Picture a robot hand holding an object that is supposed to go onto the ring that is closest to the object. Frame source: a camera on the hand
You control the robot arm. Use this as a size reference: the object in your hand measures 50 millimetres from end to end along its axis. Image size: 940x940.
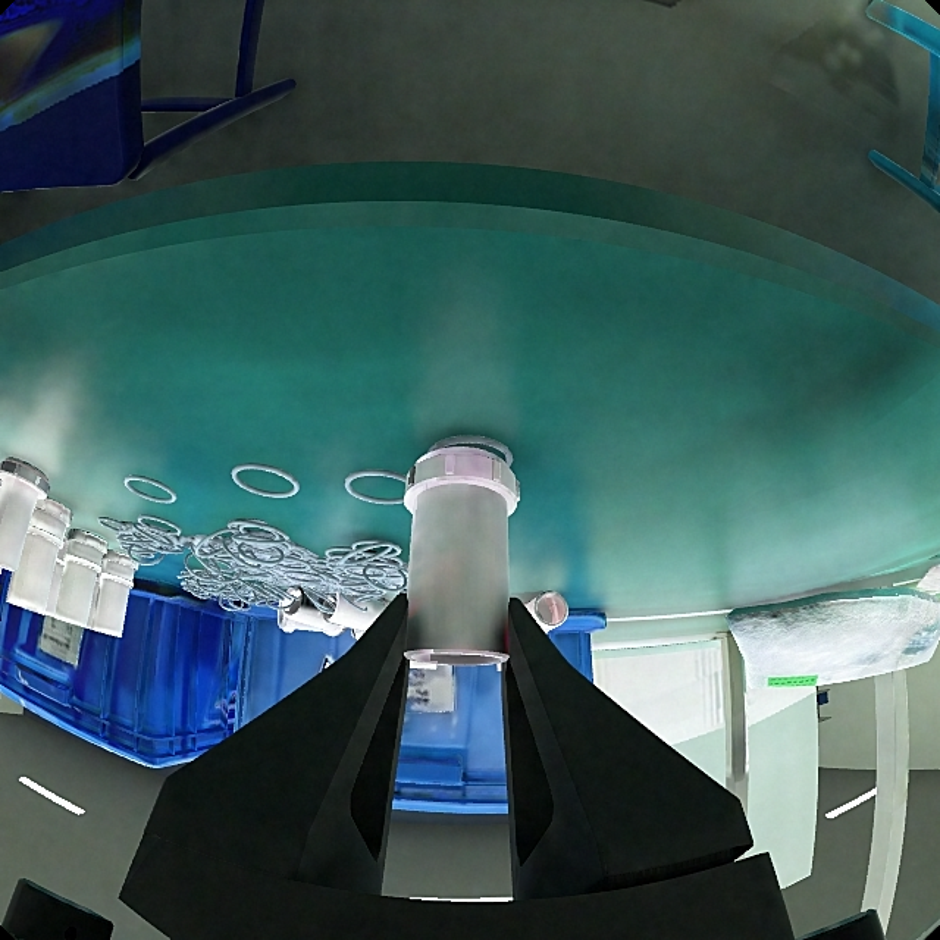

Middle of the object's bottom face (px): (461, 472)
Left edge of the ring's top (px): (425, 461)
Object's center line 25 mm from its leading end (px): (459, 558)

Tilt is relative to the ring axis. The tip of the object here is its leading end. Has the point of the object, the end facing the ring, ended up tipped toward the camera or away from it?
Away from it

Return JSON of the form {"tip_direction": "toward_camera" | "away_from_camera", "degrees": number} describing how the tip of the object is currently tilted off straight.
{"tip_direction": "away_from_camera", "degrees": 4}
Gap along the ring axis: 3 mm
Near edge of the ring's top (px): (469, 439)
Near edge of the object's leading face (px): (461, 444)

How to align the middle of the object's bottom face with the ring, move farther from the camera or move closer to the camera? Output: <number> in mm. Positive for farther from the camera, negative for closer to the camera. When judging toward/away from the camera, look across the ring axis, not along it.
0
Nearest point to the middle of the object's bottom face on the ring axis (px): (468, 472)
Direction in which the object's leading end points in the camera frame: [0.02, -0.85, 0.52]
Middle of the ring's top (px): (469, 462)

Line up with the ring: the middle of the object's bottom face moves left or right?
Right

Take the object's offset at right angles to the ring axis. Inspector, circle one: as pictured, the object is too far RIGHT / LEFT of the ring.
Left
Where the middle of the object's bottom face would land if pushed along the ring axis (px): (461, 462)
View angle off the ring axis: 62°
